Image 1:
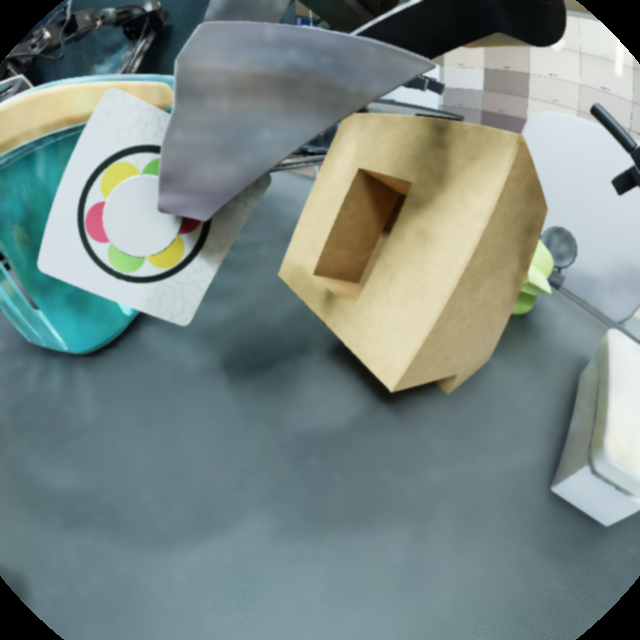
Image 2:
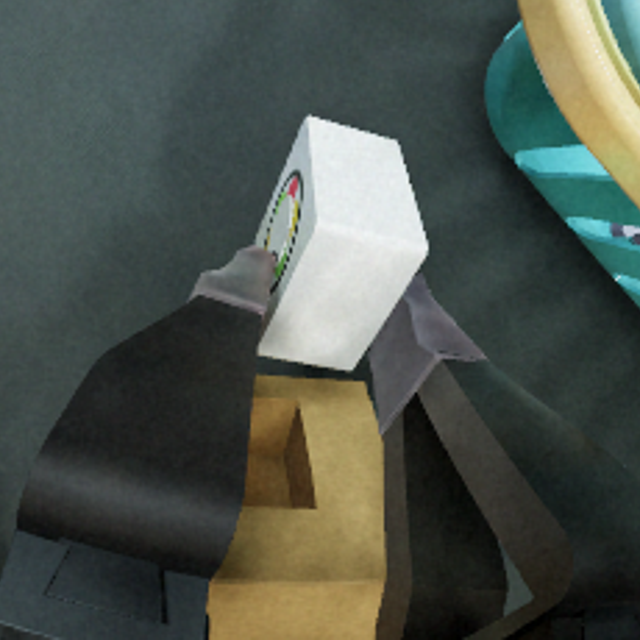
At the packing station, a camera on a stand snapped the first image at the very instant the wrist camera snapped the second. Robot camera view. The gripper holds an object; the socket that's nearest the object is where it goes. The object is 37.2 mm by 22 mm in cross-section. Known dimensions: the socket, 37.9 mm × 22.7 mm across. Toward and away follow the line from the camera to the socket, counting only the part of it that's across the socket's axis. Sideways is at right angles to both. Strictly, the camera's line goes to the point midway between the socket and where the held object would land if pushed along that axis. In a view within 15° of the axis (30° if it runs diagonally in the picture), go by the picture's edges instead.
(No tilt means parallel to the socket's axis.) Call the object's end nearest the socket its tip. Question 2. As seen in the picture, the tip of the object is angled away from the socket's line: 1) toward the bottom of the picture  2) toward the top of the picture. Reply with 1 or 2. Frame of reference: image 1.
1

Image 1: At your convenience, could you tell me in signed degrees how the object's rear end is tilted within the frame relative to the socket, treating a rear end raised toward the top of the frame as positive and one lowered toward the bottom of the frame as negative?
+15°

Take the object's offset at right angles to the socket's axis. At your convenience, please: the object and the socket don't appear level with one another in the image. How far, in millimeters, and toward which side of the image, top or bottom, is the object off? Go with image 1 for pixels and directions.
Toward the bottom, 11.0 mm

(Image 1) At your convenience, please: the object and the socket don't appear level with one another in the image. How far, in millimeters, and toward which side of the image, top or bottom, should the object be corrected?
Toward the top, 11.0 mm

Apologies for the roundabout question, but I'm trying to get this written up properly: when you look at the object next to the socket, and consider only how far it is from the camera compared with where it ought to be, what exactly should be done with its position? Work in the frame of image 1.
Move it closer to the camera

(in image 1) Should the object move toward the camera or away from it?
toward
